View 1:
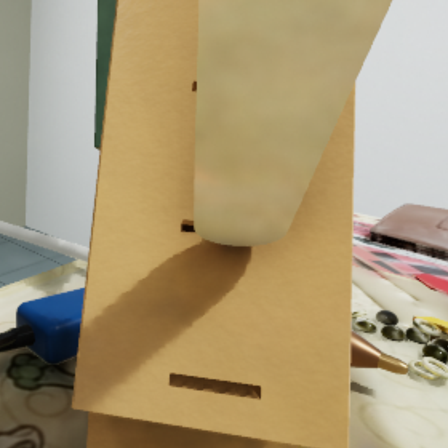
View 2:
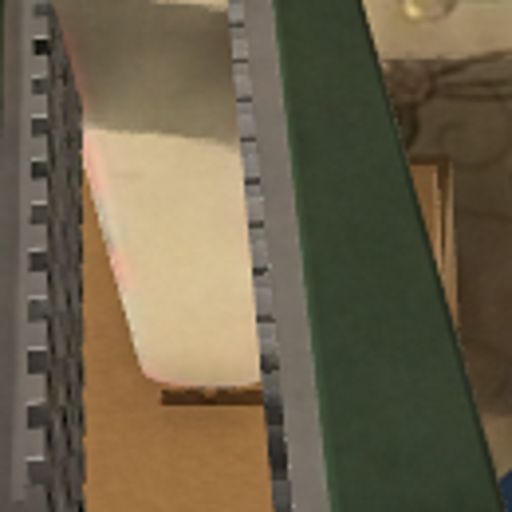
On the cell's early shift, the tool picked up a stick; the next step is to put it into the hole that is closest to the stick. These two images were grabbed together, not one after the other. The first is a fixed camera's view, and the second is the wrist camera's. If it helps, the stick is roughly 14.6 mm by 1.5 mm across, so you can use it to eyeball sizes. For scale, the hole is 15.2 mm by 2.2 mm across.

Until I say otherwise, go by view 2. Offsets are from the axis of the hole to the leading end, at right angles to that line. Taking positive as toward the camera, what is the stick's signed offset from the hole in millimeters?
-2.4 mm
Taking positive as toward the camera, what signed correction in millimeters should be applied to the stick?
+2.4 mm
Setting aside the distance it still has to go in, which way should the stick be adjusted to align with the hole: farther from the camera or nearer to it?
Nearer
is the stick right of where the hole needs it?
no
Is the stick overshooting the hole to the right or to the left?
left
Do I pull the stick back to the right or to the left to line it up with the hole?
right
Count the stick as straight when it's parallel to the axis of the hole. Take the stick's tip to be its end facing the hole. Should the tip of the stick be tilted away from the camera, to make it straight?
No
